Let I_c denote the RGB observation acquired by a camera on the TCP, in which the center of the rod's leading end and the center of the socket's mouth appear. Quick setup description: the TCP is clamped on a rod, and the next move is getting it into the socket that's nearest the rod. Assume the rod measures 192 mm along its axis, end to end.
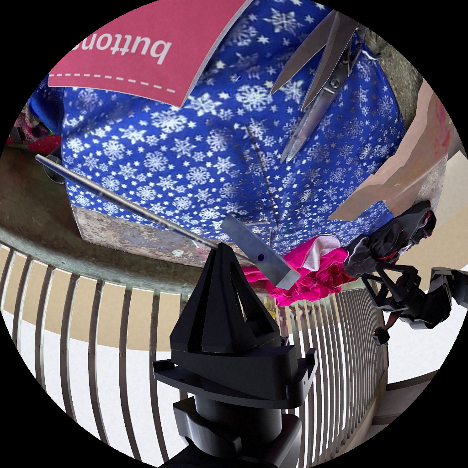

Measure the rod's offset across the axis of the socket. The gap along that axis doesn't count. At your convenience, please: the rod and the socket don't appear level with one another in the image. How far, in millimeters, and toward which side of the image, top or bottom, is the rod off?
Toward the bottom, 8.6 mm
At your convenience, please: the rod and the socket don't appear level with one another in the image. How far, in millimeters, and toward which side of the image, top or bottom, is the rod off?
Toward the bottom, 8.6 mm
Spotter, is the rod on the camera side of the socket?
No
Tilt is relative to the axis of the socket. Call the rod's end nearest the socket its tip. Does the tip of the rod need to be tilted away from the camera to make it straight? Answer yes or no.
no
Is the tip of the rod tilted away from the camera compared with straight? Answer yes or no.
yes
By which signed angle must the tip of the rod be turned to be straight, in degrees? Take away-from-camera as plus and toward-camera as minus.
-6°
